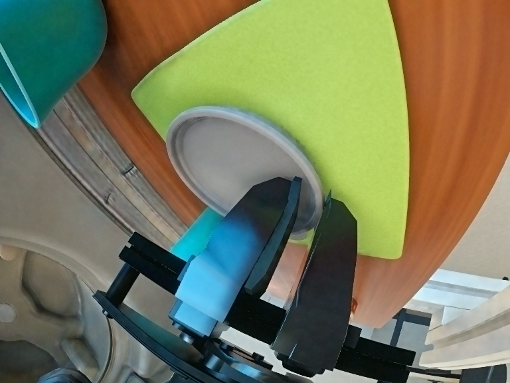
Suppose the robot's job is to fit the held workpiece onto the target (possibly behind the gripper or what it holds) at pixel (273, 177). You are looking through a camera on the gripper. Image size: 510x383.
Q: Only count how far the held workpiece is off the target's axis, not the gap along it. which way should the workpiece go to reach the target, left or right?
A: right
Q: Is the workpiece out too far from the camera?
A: Yes
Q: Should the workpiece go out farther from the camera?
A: No
